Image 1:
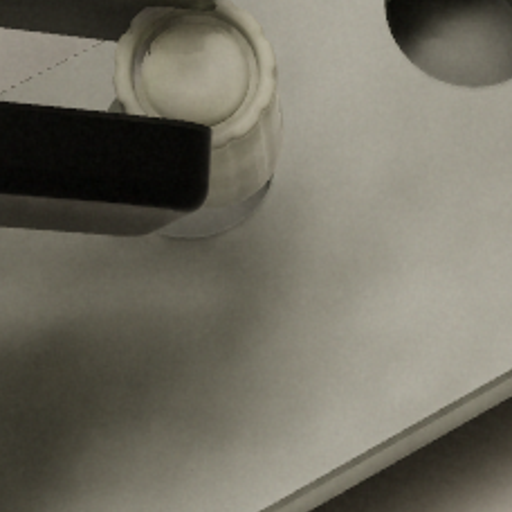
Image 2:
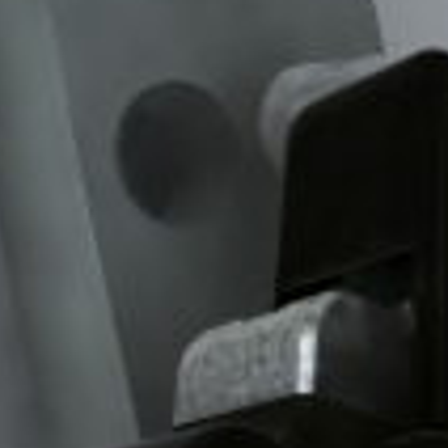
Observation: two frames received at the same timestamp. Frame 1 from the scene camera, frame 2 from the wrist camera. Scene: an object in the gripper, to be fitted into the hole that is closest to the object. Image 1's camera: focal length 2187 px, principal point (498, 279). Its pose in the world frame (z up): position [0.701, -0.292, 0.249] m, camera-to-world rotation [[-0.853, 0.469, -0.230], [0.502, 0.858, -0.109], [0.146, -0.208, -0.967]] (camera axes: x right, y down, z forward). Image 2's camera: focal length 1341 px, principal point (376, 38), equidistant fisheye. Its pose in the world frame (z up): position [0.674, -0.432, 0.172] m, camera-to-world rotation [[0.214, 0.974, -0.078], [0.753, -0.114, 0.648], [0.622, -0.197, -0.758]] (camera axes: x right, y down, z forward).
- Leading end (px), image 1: (208, 134)
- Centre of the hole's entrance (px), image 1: (187, 150)
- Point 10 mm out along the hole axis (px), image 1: (188, 123)
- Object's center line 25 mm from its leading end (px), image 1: (196, 78)
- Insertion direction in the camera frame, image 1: [-0.15, 0.21, 0.97]
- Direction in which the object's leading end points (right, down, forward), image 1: [-0.09, 0.12, 0.99]
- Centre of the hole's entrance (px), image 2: (180, 153)
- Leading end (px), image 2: (307, 127)
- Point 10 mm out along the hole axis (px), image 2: (223, 142)
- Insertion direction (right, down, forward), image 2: [-0.62, 0.20, 0.76]
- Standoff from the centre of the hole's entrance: 21 mm
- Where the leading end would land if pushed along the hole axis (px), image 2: (211, 151)
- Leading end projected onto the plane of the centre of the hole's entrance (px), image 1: (204, 189)
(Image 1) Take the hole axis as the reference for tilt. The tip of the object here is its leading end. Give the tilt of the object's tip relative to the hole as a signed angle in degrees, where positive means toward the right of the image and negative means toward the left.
+3.2°
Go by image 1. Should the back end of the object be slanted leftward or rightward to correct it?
It should be slanted rightward.
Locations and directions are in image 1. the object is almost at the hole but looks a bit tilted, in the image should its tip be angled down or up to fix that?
its tip should be angled down.
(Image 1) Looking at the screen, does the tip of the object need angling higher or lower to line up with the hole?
Lower
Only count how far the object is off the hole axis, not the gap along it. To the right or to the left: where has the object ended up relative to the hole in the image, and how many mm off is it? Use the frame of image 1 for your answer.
To the right, 2 mm
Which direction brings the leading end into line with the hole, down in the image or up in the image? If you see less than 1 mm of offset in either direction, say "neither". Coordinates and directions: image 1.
Up
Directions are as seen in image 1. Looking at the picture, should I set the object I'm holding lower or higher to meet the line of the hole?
higher
